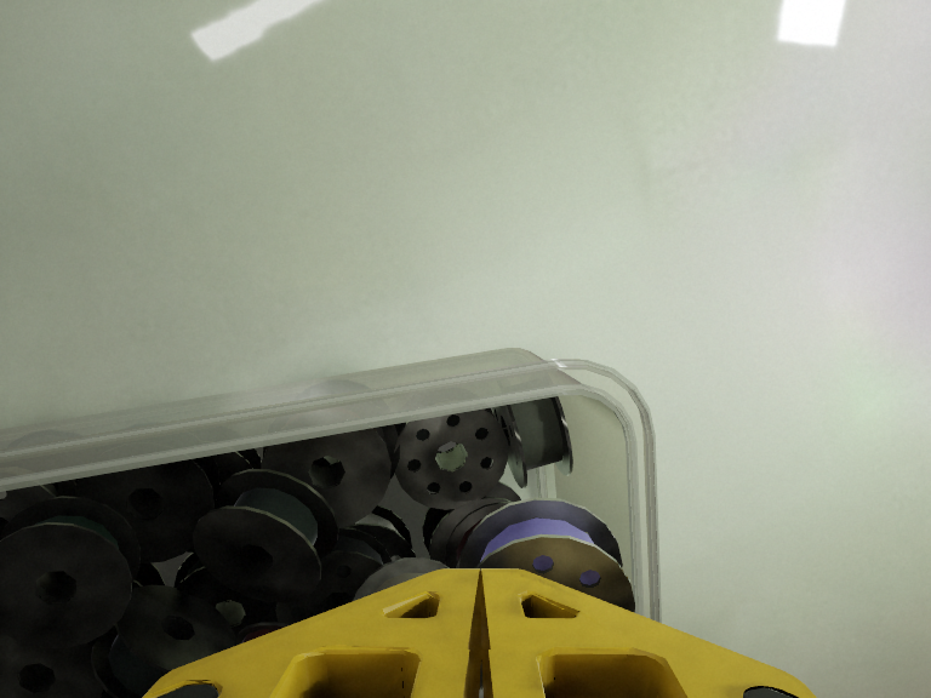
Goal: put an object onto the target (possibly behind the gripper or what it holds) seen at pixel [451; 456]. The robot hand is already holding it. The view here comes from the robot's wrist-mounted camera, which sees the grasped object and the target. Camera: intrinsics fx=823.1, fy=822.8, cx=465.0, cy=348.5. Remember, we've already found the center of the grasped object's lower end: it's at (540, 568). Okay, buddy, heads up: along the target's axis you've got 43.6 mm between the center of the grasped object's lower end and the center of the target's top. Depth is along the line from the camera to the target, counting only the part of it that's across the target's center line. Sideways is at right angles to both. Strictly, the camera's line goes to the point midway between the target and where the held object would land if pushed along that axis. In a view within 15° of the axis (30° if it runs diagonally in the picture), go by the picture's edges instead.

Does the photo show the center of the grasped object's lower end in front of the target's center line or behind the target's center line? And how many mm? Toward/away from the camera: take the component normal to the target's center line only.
In front, 1.7 mm
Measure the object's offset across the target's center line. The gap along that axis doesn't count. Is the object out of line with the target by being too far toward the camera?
Yes
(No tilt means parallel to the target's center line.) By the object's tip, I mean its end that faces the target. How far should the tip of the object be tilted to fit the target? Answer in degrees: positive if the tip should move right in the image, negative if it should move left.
-11°
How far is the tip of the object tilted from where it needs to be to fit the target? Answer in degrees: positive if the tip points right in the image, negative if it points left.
+11°
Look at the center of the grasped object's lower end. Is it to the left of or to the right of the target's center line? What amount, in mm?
Right, 4.8 mm
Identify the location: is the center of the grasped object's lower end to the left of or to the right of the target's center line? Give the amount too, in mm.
Right, 4.8 mm
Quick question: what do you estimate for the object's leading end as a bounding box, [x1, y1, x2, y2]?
[459, 498, 621, 634]
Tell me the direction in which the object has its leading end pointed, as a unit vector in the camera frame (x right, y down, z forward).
[-0.01, -0.35, 0.94]
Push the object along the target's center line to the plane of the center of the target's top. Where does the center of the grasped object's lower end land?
(472, 437)
